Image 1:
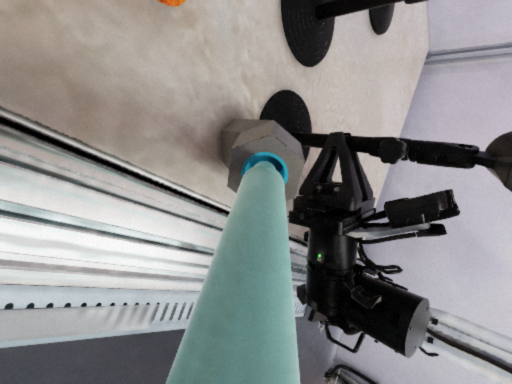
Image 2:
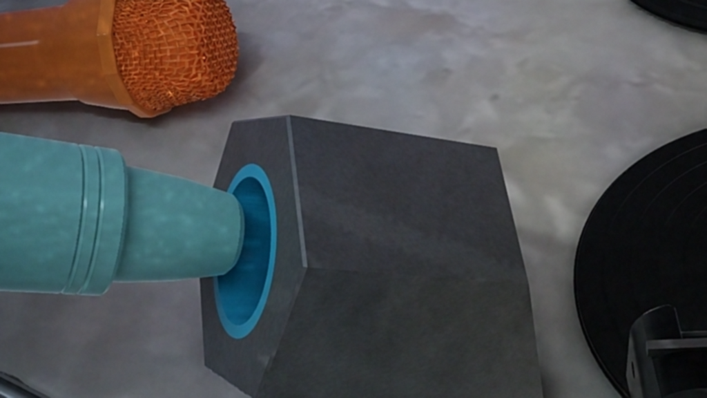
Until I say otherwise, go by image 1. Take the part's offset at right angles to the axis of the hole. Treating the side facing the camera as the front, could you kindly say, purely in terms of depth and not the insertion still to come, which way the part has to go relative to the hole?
Toward the back
